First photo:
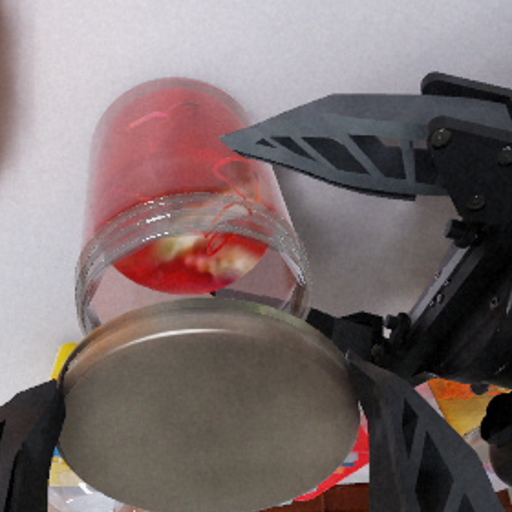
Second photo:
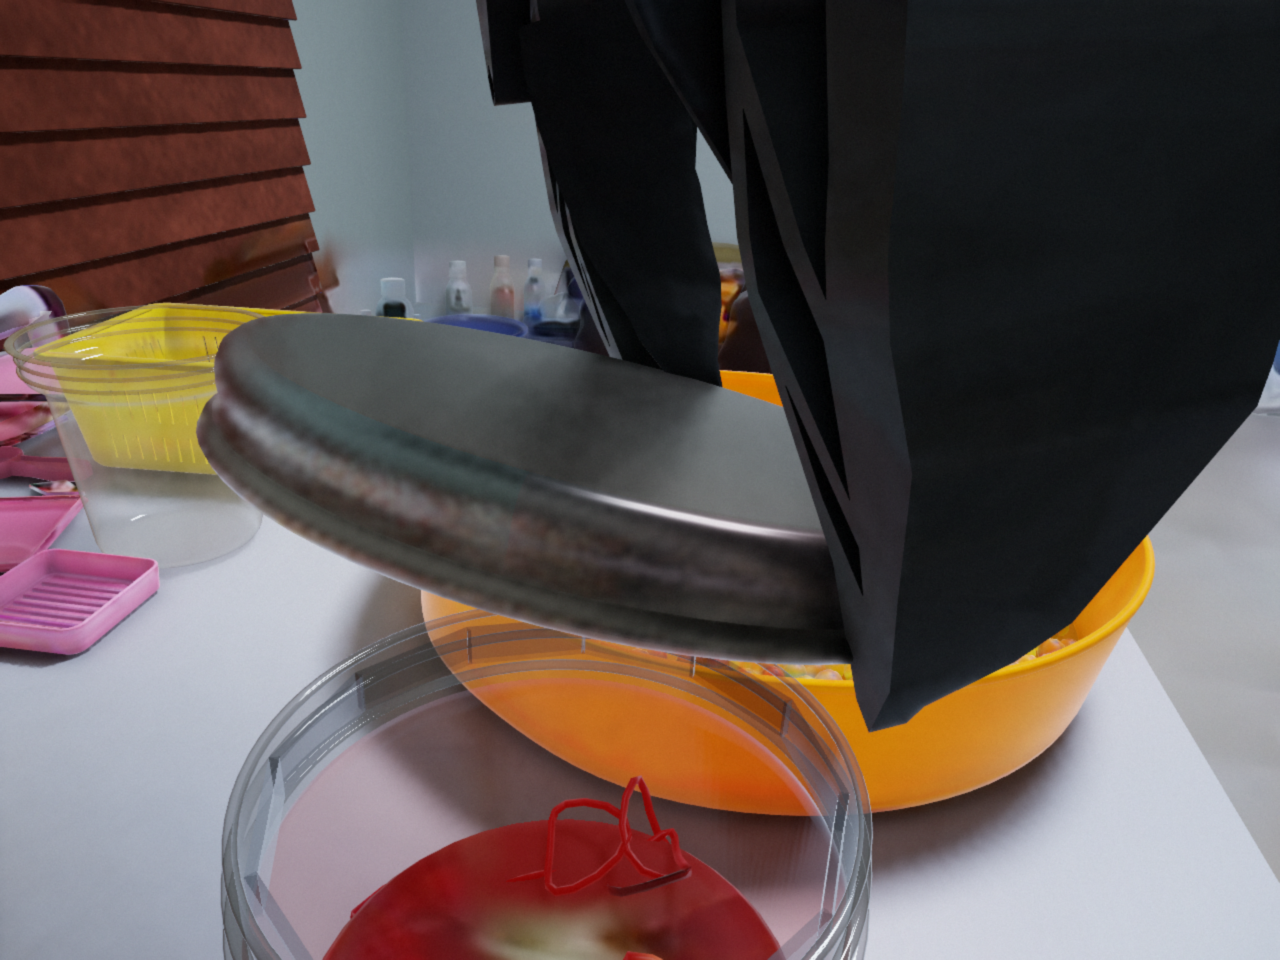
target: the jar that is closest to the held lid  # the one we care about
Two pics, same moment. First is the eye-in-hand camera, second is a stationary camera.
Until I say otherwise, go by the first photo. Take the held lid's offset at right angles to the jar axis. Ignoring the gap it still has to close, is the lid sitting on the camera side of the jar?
Yes
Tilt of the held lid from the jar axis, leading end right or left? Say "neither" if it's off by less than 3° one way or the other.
Right
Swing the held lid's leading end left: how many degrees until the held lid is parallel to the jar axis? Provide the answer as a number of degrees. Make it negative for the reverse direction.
6
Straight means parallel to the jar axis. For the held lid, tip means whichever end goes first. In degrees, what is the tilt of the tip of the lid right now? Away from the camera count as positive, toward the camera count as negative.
+13°
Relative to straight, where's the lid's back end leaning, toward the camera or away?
It's leaning toward the camera.
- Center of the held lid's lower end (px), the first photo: [208, 415]
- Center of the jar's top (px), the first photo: [199, 319]
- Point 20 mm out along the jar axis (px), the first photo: [206, 366]
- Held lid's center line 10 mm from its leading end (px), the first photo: [208, 444]
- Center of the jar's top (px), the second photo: [558, 762]
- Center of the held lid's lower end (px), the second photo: [599, 485]
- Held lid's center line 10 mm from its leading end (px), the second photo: [619, 403]
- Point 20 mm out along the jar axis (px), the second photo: [559, 636]
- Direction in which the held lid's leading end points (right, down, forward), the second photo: [-0.24, 0.94, 0.24]
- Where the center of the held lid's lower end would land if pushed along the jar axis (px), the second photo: [590, 751]
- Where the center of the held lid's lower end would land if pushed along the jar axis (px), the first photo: [195, 311]
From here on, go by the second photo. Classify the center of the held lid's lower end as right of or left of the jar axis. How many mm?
Right, 4.3 mm
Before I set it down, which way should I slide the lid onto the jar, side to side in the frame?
Left
